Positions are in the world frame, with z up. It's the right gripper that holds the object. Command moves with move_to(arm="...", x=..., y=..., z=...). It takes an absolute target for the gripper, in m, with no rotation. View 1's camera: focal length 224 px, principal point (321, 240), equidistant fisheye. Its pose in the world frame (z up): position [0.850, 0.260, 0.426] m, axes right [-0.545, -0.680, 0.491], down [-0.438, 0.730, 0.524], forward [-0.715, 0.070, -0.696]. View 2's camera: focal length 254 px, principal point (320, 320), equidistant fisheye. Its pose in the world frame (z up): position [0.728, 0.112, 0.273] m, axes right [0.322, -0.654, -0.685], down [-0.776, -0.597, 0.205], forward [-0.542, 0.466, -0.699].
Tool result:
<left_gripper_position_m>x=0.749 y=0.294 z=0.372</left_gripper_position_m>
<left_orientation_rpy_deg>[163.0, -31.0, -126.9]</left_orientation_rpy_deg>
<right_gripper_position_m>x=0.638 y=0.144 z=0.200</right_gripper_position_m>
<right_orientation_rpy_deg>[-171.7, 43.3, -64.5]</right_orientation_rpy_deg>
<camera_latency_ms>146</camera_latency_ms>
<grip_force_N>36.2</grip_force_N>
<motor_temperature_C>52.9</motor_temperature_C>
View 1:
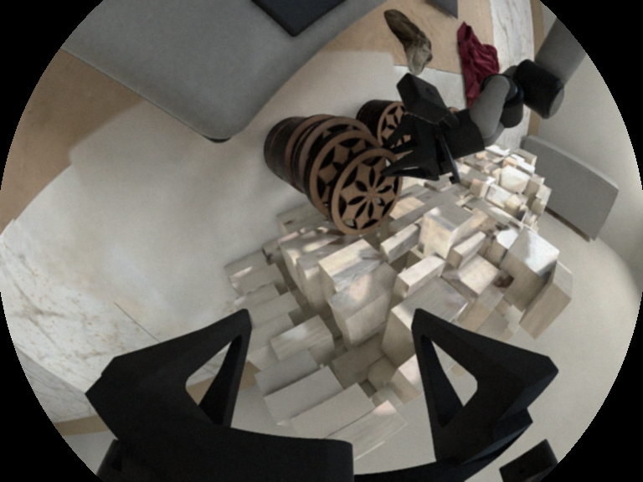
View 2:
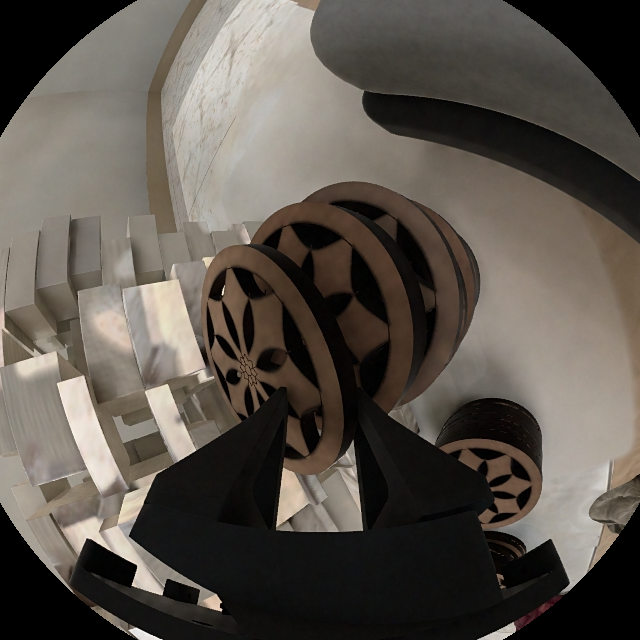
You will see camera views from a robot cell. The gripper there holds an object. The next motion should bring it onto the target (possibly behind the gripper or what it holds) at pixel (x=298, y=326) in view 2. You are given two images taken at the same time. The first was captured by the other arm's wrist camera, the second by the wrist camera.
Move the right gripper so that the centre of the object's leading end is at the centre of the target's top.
move_to(arm="right", x=0.662, y=0.143, z=0.181)
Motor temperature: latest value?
52.9 C
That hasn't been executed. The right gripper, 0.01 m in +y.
move_to(arm="right", x=0.638, y=0.154, z=0.200)
